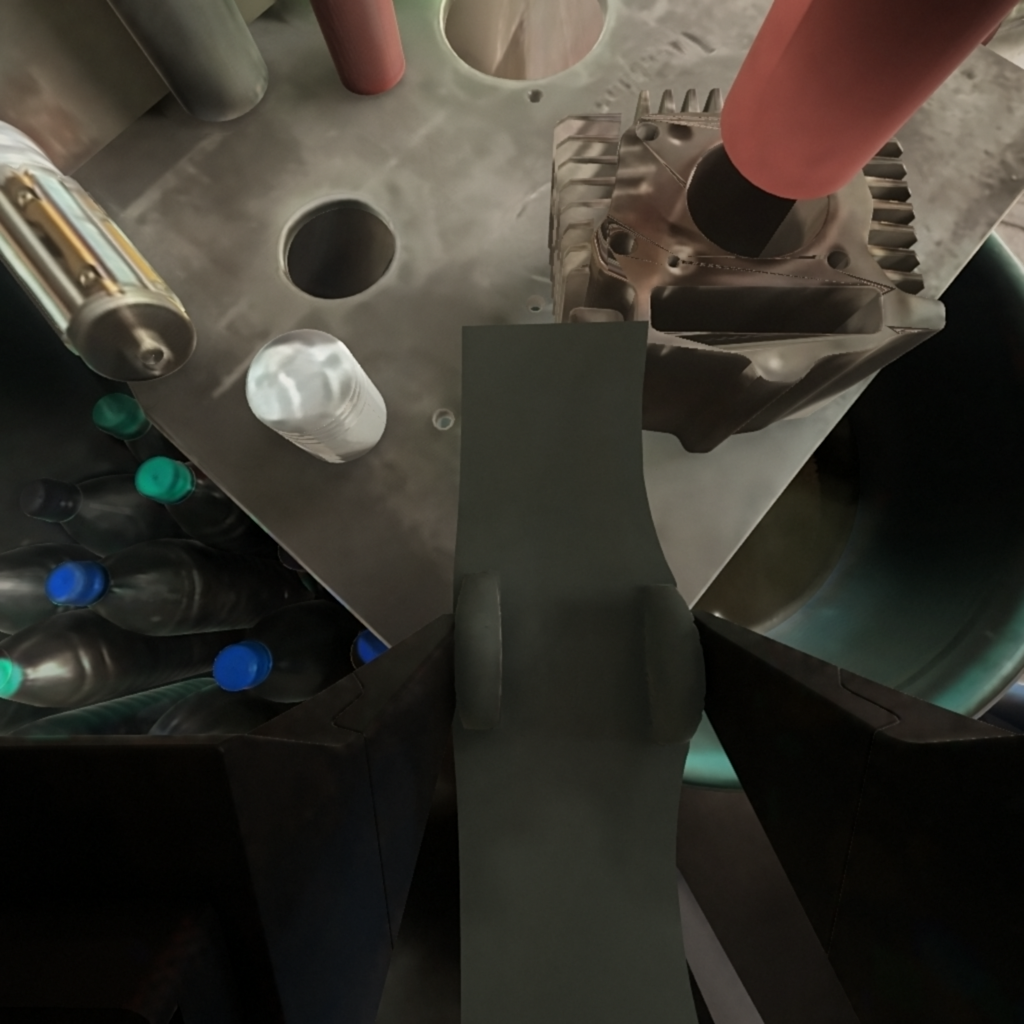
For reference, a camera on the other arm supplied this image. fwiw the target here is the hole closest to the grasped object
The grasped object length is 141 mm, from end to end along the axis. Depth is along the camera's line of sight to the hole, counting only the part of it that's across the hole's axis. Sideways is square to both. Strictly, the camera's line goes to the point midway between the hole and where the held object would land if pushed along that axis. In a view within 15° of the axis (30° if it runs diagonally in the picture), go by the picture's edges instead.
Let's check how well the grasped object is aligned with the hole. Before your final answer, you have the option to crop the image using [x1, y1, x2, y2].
[580, 0, 950, 370]
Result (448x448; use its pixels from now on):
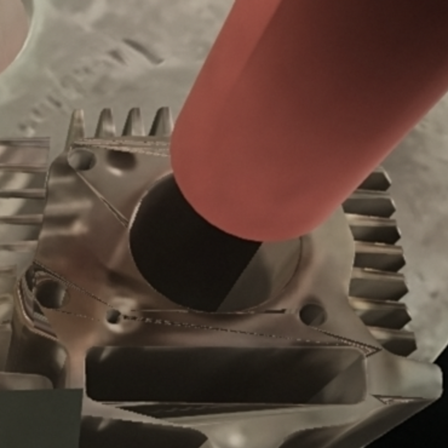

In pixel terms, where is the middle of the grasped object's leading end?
(259, 158)

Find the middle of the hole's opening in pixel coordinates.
(214, 237)

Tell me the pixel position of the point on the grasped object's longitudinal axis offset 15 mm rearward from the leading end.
(302, 95)

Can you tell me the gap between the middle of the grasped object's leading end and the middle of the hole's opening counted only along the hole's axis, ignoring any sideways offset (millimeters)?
18.1 mm

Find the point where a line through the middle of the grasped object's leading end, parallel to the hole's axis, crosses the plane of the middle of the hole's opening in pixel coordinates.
(222, 221)

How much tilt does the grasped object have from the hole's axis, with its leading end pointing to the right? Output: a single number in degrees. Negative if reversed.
-5.9

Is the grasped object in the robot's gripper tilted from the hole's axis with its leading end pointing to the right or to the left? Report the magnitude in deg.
left, 5.9°

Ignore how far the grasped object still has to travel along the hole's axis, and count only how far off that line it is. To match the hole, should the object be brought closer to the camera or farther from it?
Closer

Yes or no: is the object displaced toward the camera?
No
